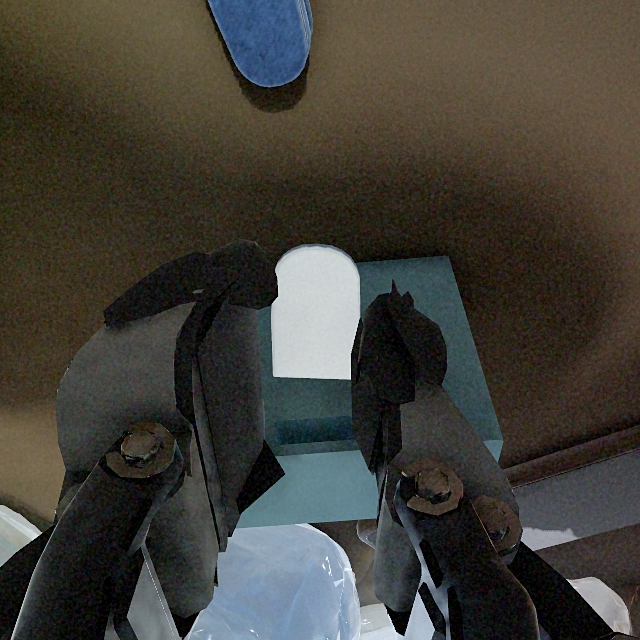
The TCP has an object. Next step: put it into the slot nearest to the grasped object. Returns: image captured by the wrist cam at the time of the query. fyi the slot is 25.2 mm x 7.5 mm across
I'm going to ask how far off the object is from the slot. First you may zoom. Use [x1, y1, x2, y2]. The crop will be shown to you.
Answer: [180, 180, 480, 480]
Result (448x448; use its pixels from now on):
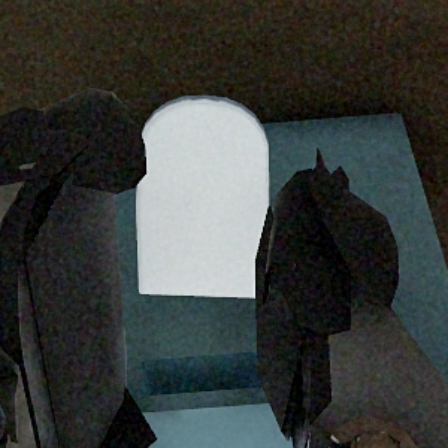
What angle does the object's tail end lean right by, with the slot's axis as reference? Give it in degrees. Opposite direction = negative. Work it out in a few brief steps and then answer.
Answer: Leading end at [200, 292]
30 mm back along its center line: [203, 140]
If it were straight, that would be at [184, 151]
The difference has a component of 21.2 px right
At about 7.43 px/mm, that's 21.2 / 7.43 = 2.9 mm
Its tail end leans asin(2.9 / 30) = 6° that way, so its leading end points left
=> 6
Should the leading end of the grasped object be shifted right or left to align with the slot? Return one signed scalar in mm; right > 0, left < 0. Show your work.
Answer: Leading end at [200, 292], slot at [212, 372]
Gap along the axis ≈ 22.7 mm
Pushed straight in, it lands at [210, 374]
Its miss has a component of 2.0 px left
Scale that way ≈ 5.7 px/mm
Offset = 2.0 / 5.7 = 0.4 mm
=> 0.4
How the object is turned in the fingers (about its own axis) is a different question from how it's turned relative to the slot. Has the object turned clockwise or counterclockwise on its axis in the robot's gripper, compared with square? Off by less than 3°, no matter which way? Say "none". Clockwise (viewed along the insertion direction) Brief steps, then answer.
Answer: Across its leading end, its midline runs from [139, 290] to [262, 294]
Square in the fingers, that would run from [139, 290] to [262, 295]
So it's rolled about 0°
=> none
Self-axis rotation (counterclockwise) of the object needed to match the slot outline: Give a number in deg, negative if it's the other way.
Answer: 4
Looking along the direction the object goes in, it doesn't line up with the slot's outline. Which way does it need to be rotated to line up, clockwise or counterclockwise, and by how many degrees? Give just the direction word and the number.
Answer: counterclockwise 4
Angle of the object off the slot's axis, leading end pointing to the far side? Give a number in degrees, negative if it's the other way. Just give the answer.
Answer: -4
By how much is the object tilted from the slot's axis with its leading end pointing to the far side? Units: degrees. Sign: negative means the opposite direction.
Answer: -4
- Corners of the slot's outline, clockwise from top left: [141, 360], [281, 349], [286, 385], [141, 396]
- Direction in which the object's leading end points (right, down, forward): [-0.02, 0.75, 0.66]
